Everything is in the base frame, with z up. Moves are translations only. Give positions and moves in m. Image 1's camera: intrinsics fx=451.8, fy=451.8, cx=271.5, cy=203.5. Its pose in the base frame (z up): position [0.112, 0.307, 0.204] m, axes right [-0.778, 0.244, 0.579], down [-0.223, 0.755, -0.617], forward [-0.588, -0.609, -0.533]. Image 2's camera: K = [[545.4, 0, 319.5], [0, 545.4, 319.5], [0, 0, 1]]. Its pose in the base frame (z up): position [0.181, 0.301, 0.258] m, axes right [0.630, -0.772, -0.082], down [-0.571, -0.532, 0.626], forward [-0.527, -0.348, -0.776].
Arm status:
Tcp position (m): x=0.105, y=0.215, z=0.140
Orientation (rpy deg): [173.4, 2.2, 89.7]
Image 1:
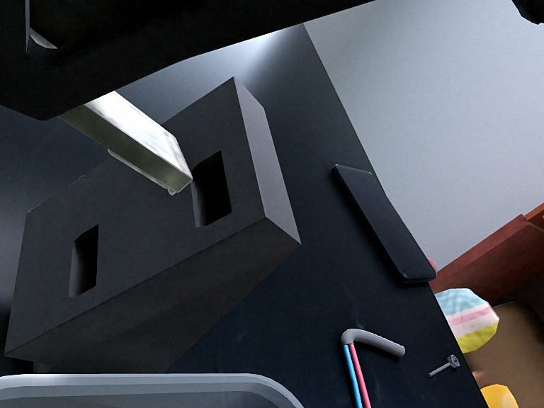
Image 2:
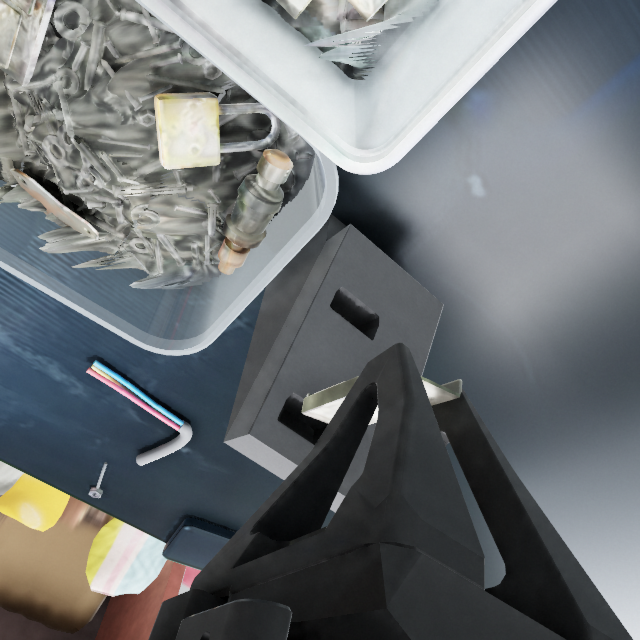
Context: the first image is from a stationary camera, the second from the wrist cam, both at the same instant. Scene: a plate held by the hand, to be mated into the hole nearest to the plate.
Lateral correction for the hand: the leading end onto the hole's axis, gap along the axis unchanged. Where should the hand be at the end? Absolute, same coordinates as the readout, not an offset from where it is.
x=0.106, y=0.209, z=0.138
